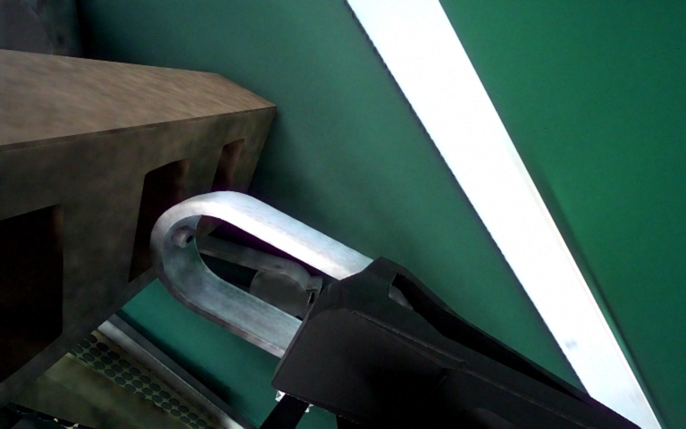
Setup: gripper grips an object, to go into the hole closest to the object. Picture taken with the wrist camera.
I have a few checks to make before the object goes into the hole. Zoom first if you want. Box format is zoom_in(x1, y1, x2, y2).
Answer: zoom_in(80, 50, 370, 340)
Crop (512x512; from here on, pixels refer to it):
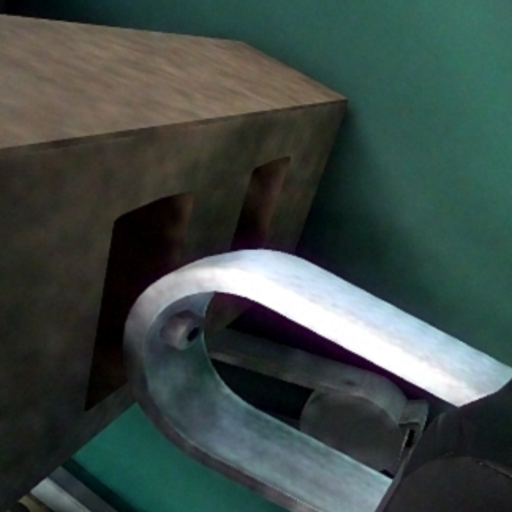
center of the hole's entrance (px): [139, 302]
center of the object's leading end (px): [153, 308]
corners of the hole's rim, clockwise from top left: [115, 213], [196, 185], [155, 360], [83, 416]
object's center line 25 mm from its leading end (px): [245, 356]
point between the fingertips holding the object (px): [495, 461]
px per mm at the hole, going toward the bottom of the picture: 4.3
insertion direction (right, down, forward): [-0.89, -0.45, -0.09]
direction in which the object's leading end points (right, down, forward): [-0.88, -0.47, -0.01]
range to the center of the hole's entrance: 14.1 cm
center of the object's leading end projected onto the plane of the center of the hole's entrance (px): [136, 300]

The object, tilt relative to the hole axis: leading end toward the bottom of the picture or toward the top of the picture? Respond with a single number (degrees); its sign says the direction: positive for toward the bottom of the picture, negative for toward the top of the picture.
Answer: -2

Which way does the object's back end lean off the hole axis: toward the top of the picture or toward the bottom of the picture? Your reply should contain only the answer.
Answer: down

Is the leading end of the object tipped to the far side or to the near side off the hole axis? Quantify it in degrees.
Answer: 4° to the far side

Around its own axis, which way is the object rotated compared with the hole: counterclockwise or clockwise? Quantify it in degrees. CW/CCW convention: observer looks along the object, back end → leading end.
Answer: 6° clockwise

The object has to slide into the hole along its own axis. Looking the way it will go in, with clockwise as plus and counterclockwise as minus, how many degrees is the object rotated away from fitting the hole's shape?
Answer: +6°

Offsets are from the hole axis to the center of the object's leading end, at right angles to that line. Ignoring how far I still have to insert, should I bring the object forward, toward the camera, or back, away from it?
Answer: I should bring it back.

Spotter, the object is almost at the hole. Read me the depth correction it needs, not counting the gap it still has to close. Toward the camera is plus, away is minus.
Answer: -1.9 mm
